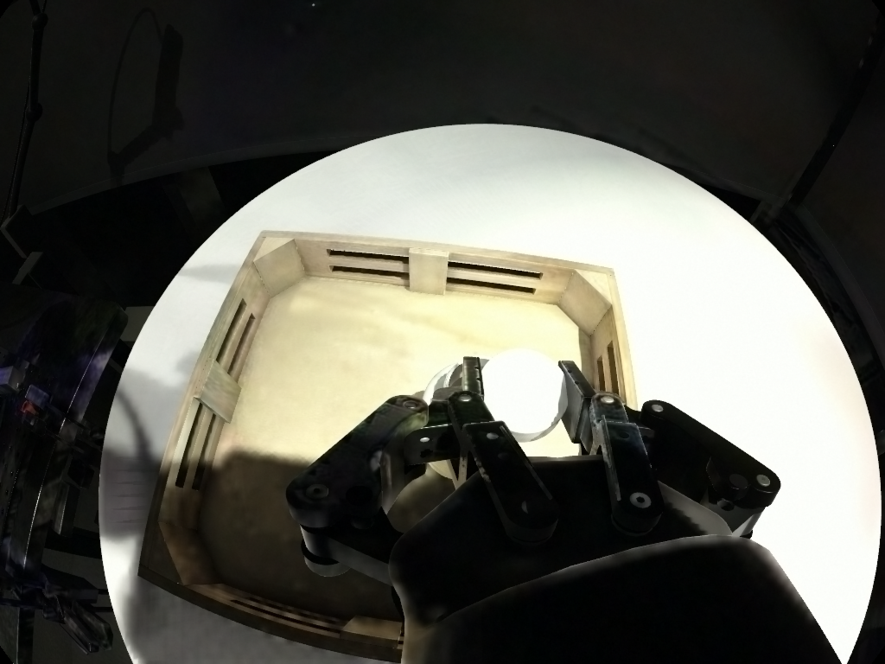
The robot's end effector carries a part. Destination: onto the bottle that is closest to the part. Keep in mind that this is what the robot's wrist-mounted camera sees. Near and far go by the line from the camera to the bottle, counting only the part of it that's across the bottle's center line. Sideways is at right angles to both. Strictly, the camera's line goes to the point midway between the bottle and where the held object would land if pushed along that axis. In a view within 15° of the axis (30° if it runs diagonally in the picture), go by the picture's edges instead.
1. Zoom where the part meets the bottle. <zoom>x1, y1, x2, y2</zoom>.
<zoom>360, 310, 570, 520</zoom>
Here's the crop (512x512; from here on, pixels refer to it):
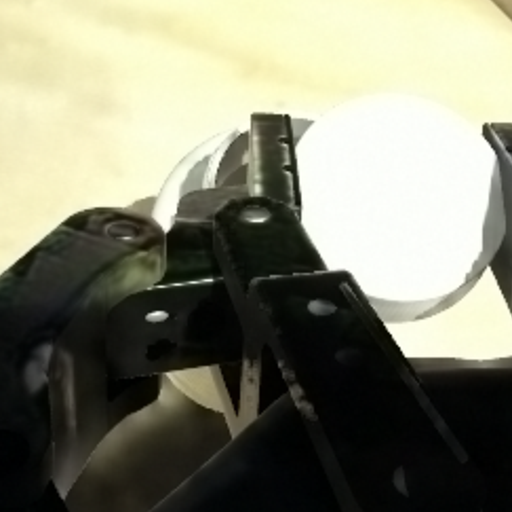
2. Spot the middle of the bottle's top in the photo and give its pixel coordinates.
[298, 189]
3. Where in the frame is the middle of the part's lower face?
[388, 218]
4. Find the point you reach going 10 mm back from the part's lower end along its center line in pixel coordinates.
[398, 194]
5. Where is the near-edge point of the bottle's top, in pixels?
[257, 267]
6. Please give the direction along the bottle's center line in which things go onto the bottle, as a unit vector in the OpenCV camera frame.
[-0.05, 0.53, 0.84]
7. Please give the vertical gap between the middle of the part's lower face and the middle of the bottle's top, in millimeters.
7
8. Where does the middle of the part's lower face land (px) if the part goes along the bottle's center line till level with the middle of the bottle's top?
[379, 231]
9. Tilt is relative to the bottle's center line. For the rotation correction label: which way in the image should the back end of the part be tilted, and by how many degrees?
Right, 3°
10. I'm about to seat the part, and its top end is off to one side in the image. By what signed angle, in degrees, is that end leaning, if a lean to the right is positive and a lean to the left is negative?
-3°
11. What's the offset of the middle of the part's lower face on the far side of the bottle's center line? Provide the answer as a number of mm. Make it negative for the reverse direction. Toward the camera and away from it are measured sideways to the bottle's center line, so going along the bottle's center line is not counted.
-1
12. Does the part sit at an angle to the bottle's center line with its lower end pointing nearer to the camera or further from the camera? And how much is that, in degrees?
1° nearer
